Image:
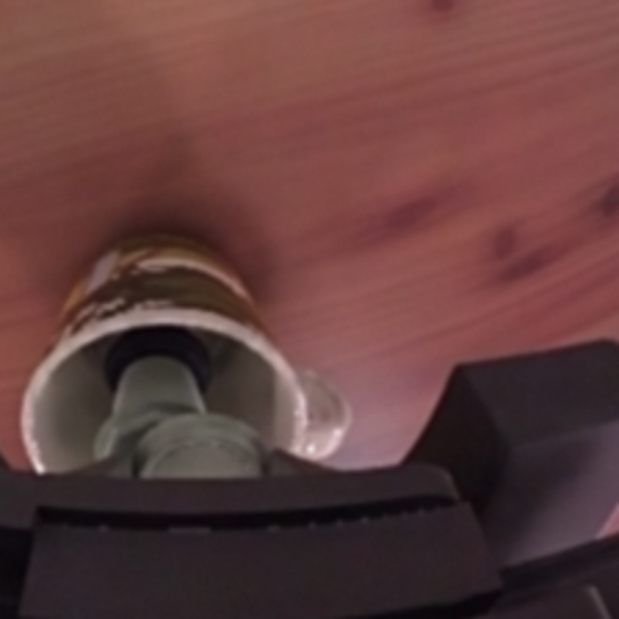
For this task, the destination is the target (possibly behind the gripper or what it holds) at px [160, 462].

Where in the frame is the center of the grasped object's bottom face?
[201, 472]
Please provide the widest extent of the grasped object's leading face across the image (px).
142 px
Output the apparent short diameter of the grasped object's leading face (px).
113 px
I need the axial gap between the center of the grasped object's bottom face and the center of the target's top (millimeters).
8 mm
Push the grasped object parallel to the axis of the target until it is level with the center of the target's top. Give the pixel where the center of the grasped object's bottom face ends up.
[199, 453]
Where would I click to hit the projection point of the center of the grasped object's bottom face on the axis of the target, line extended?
[161, 481]
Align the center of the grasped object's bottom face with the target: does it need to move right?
No
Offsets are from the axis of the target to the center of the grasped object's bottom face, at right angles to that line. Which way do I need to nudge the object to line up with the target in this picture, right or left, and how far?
Left, 10 mm
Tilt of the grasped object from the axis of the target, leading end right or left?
Right
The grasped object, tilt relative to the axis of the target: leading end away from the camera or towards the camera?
Away
